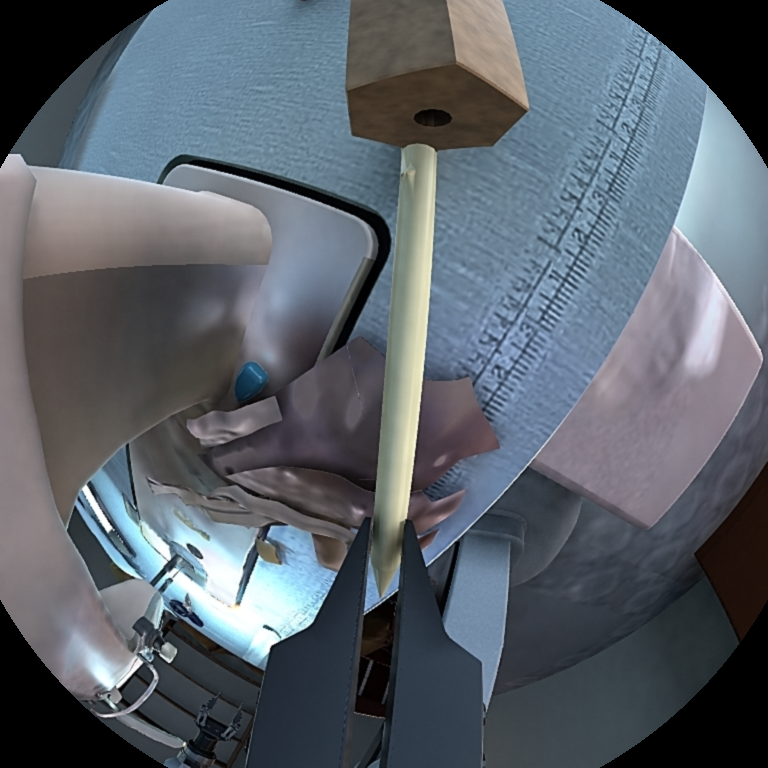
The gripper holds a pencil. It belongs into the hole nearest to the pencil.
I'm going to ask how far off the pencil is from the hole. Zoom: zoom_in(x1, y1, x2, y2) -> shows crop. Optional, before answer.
zoom_in(290, 50, 550, 310)
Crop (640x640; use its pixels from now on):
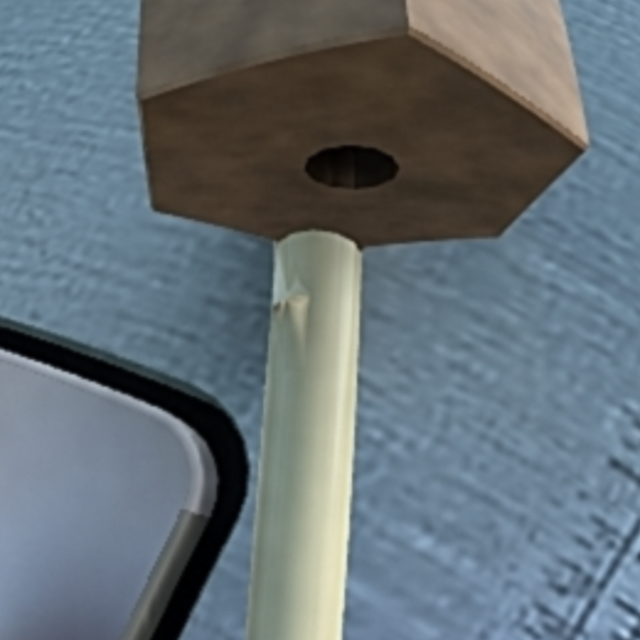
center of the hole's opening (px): (351, 168)
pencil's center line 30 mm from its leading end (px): (298, 565)
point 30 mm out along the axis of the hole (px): (360, 452)
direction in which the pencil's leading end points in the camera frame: [0.08, -0.99, -0.15]
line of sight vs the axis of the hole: 58°
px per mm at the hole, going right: 10.7
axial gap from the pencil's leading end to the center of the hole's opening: 11.1 mm
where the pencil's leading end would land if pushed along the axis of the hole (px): (314, 156)
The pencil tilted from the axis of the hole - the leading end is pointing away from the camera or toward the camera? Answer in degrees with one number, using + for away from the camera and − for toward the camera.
10
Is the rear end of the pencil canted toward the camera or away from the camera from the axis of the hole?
toward
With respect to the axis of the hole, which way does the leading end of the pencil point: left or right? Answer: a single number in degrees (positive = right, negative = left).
3
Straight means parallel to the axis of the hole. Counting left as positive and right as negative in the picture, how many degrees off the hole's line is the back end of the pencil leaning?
3°
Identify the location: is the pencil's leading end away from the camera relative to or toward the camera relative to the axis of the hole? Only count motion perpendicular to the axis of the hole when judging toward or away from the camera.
toward
